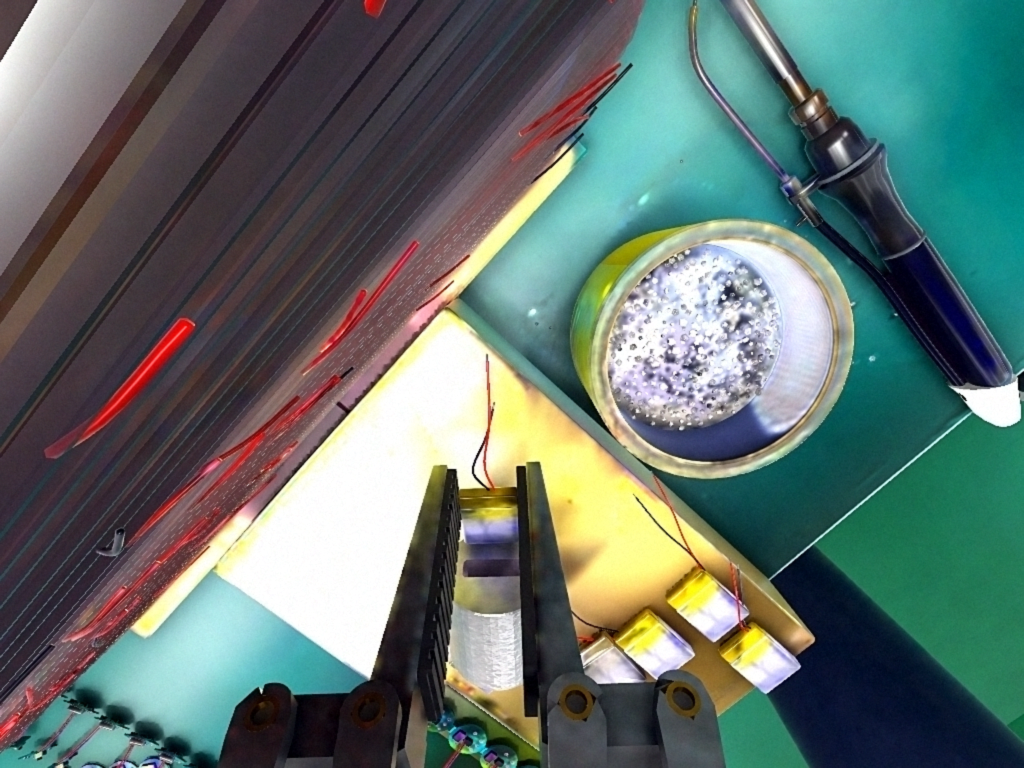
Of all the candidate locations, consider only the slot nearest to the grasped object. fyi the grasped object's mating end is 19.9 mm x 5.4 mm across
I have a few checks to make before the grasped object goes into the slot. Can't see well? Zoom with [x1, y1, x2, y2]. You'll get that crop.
[350, 310, 680, 640]
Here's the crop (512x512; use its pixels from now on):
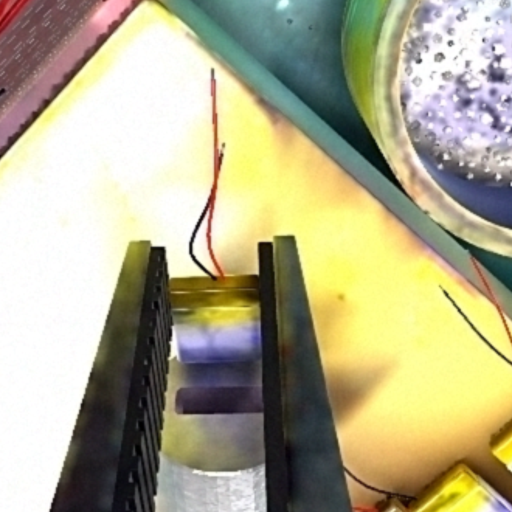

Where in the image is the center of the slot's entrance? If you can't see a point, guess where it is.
(225, 400)

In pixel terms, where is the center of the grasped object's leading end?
(221, 352)

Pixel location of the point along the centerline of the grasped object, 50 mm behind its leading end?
(207, 218)

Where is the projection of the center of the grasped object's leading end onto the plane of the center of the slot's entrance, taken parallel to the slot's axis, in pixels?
(221, 358)

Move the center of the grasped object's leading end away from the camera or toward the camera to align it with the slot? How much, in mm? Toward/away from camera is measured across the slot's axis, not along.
Toward, 12.4 mm

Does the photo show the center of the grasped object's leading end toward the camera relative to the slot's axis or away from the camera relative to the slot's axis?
Away

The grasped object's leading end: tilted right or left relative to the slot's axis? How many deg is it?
Right, 1°

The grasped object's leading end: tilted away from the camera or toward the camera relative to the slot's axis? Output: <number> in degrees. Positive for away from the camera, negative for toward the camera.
+17

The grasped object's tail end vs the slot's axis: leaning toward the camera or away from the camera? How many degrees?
Toward, 17°

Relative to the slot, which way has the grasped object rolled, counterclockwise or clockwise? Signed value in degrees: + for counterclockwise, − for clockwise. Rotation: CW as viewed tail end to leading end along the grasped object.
+1
